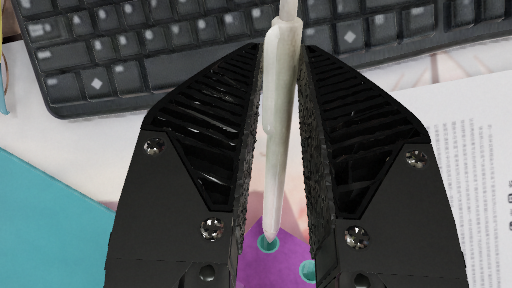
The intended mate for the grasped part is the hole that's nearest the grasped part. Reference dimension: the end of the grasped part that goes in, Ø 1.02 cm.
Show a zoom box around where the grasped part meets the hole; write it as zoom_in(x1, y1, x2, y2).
zoom_in(210, 188, 310, 288)
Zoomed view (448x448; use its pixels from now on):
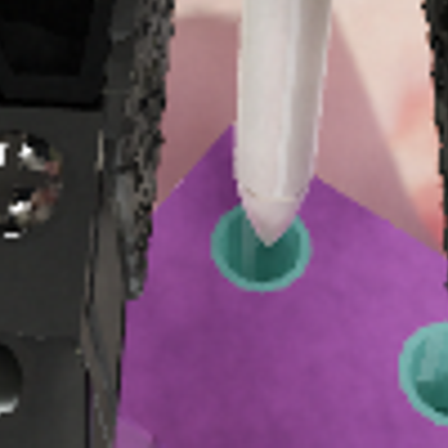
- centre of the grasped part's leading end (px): [268, 240]
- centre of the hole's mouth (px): [261, 245]
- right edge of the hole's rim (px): [302, 247]
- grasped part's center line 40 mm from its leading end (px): [281, 57]
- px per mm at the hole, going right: 7.0
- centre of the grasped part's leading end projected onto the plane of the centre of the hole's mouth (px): [266, 271]
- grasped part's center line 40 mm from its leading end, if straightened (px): [277, 60]

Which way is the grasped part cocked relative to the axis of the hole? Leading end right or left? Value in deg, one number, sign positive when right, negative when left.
-1

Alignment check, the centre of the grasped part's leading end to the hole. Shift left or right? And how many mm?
left, 1.0 mm

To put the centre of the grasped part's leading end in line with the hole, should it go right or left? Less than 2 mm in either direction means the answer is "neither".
neither

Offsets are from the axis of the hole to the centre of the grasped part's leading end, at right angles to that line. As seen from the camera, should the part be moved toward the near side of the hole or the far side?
far

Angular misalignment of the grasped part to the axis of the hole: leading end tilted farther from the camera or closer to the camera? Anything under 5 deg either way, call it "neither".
neither
